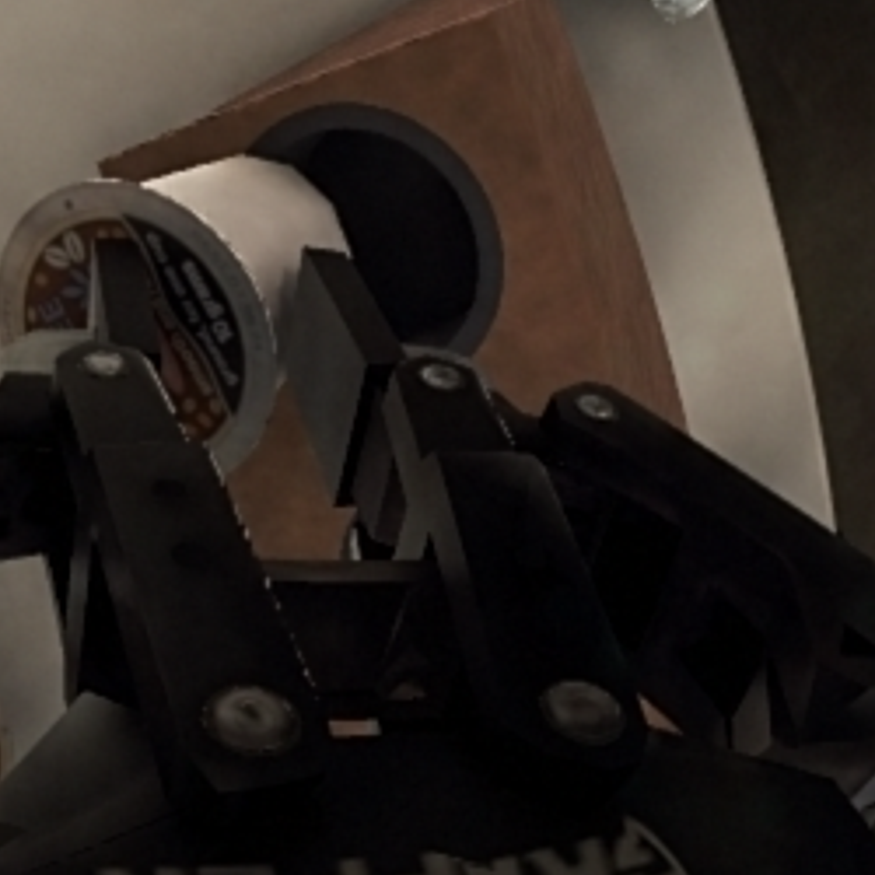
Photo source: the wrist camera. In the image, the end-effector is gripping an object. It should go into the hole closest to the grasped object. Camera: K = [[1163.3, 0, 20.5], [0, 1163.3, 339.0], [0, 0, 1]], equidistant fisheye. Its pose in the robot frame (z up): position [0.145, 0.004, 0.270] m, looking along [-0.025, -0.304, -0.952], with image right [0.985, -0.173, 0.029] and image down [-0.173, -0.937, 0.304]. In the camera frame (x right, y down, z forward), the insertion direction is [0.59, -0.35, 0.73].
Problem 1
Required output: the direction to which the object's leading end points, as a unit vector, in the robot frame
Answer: [0.64, 0.01, -0.77]

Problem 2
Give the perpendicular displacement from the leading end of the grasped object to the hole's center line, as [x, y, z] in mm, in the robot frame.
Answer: [14.1, -0.7, 11.3]

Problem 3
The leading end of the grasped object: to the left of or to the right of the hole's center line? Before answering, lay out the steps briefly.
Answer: Leading end at [258, 253], hole at [355, 255]
Gap along the axis ≈ 2.5 mm
Pushed straight in, it lands at [264, 249]
Its miss has a component of 92.3 px to the left
Scale that way ≈ 5.19 px/mm
Offset = 92.3 / 5.19 = 17.8 mm
So: Left

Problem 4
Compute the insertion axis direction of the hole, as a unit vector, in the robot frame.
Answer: [0.63, 0.00, -0.78]
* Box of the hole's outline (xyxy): [241, 128, 478, 375]
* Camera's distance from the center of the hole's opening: 20.8 cm
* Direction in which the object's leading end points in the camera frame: [0.60, -0.35, 0.72]
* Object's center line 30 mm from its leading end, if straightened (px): [178, 306]
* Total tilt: 1°
